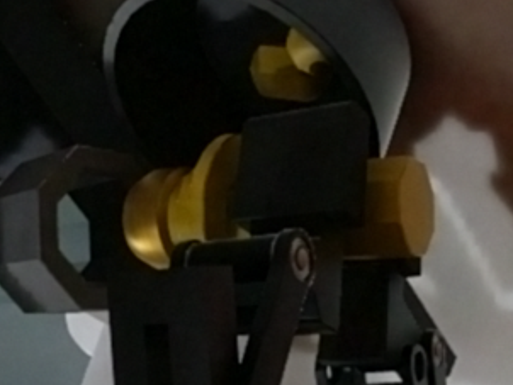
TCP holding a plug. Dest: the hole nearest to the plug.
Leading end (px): (147, 220)
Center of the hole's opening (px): (106, 228)
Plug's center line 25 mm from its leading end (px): (265, 215)
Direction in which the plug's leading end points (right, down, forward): [-0.91, 0.09, 0.40]
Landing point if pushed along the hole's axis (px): (137, 222)
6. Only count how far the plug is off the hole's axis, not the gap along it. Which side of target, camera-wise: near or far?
Far.
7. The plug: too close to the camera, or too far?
Too far
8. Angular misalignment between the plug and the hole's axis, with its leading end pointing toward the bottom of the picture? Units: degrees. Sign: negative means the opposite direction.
-6
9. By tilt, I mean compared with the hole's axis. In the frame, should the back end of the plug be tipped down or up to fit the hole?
up
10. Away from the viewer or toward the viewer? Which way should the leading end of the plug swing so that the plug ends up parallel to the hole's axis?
Away
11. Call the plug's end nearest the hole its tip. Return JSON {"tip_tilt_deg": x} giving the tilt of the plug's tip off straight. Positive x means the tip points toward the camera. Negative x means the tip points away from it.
{"tip_tilt_deg": 12}
